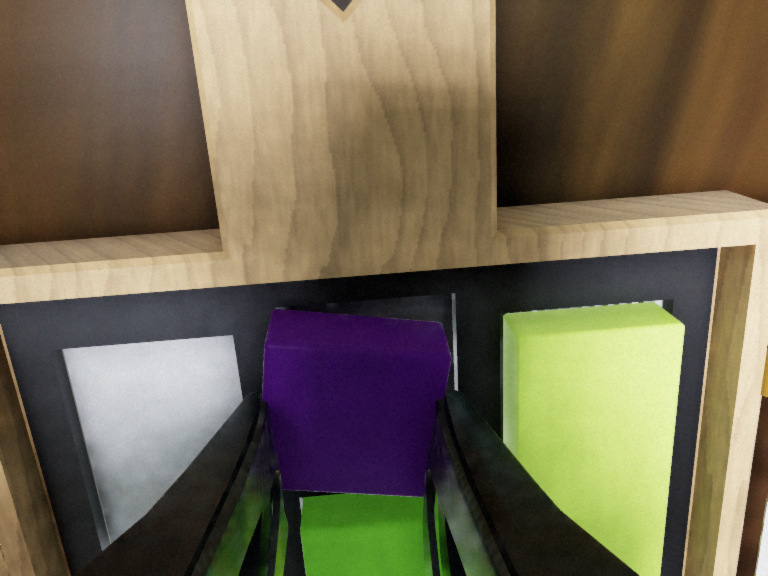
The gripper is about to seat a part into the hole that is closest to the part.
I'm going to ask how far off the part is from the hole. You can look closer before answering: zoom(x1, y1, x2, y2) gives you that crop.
zoom(150, 190, 530, 570)
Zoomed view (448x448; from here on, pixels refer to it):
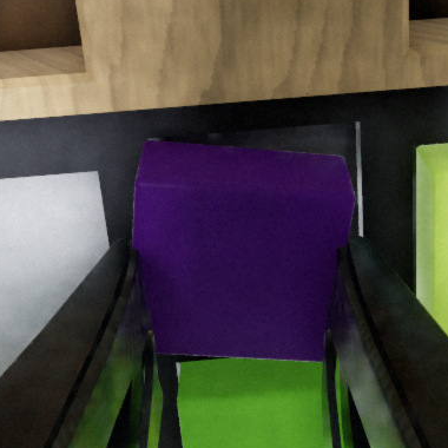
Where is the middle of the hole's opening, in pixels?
(261, 225)
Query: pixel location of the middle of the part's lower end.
(236, 230)
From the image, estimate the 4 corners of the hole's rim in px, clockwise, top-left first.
(146, 138), (360, 120), (366, 304), (169, 322)
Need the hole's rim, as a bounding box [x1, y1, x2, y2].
[146, 120, 366, 322]
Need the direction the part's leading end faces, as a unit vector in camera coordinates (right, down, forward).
[-0.05, -0.43, 0.90]
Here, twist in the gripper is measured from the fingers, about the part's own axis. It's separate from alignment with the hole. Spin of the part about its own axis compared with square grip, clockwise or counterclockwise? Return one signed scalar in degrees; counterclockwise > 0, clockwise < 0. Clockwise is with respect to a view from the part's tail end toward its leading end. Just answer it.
-6
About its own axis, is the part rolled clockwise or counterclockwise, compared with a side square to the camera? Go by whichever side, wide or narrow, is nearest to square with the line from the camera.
clockwise
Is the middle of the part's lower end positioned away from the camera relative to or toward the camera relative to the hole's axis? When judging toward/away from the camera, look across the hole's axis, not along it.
toward
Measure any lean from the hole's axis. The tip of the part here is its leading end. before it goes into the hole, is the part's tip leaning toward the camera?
yes
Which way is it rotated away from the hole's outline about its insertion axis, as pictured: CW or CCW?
CW
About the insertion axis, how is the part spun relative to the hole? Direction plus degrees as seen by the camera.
CW 10°
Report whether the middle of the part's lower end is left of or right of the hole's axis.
left
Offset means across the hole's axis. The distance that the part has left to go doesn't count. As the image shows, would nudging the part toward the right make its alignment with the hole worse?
No
